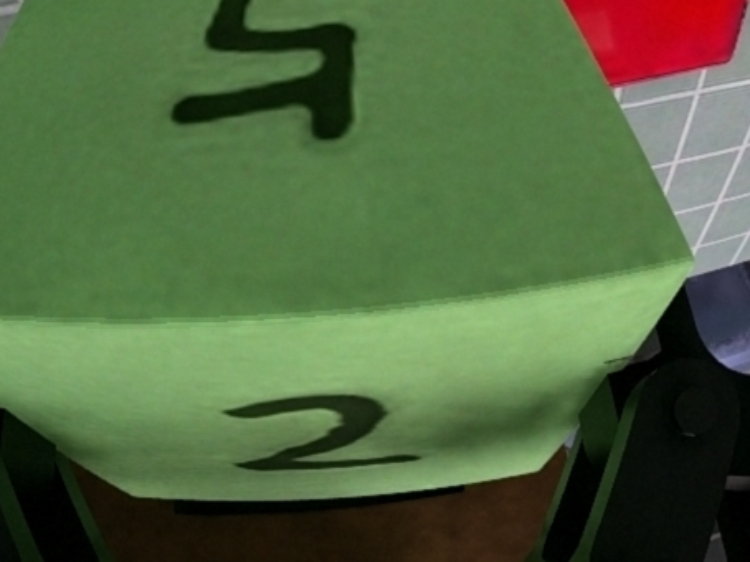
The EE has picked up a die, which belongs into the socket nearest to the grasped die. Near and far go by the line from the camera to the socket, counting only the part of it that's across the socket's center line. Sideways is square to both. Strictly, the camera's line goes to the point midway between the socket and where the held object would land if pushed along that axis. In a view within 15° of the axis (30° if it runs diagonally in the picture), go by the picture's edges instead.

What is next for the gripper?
Tilt the die's rear end 5° left, pivoting on its leading end. Shift the die 10 mm left and 11 mm to the far side. Then guide it straight in.
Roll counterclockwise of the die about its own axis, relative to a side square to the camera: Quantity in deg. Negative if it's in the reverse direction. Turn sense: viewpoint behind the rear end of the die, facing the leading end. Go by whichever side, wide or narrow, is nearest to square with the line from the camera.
-8
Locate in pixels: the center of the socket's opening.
(307, 378)
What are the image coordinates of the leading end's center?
(324, 319)
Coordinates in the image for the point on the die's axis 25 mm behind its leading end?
(310, 251)
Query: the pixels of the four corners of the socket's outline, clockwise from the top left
(186, 275), (425, 244), (465, 494), (174, 514)
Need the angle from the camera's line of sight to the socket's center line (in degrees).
23
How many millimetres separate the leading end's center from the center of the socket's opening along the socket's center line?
48 mm
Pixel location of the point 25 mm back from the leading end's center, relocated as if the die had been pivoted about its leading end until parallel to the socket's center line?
(296, 256)
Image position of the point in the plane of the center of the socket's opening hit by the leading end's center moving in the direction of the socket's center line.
(358, 393)
